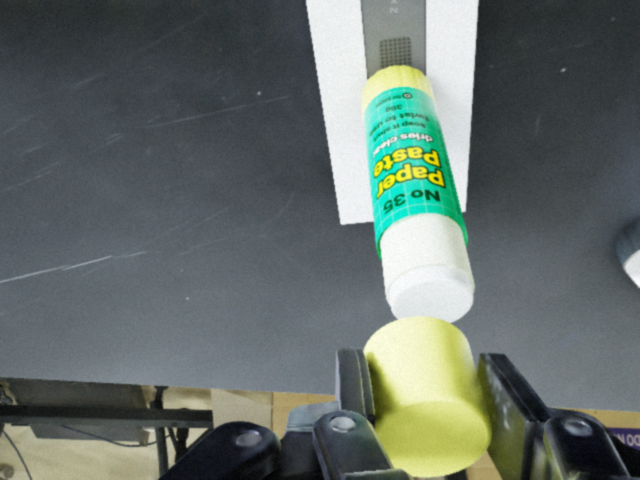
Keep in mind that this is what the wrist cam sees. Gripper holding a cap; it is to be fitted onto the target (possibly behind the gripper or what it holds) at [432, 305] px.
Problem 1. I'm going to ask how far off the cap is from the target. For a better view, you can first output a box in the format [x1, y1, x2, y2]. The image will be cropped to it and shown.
[250, 150, 580, 480]
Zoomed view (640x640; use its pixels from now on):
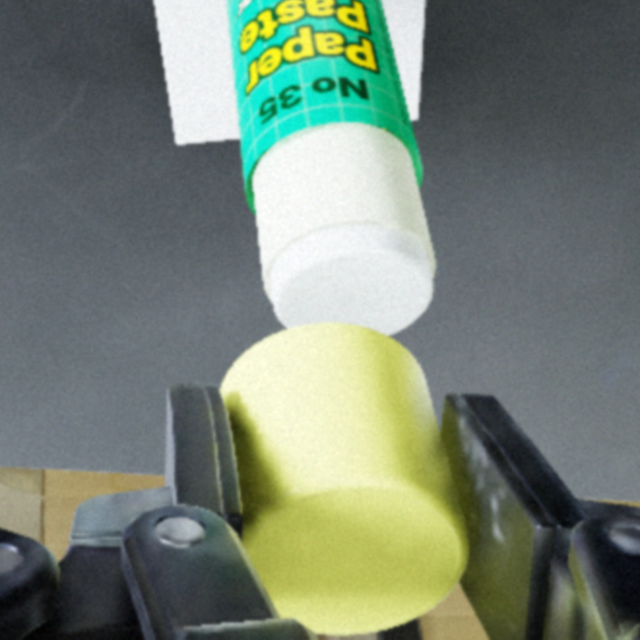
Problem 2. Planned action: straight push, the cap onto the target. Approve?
Not yet. Swing the cap's back end 14° further from the camera, pivoting on its leading end. Move the cap 6.9 mm to the right. Then guide it straight on.
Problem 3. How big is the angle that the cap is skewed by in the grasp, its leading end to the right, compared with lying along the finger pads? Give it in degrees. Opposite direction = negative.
1
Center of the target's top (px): [353, 301]
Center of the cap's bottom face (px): [321, 401]
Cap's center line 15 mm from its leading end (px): [335, 479]
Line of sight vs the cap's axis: 44°
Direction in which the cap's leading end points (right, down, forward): [0.01, -0.54, 0.84]
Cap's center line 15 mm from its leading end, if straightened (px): [335, 496]
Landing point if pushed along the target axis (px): [308, 306]
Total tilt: 15°
